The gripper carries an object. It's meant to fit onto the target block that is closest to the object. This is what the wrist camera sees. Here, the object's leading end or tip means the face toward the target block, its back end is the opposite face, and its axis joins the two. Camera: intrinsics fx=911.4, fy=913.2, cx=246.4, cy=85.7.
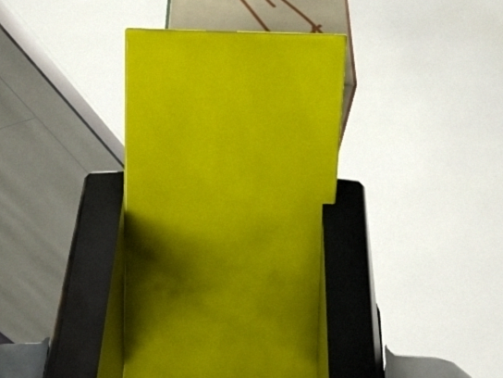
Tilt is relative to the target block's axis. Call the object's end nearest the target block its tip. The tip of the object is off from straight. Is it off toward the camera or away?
away

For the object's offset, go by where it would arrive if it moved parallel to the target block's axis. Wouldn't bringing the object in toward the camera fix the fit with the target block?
No

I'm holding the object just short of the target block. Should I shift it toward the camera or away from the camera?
I should shift it away from the camera.

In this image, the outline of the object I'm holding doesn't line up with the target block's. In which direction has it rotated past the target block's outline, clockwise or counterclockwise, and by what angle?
Counterclockwise, 3°.

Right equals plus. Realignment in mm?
3.2 mm
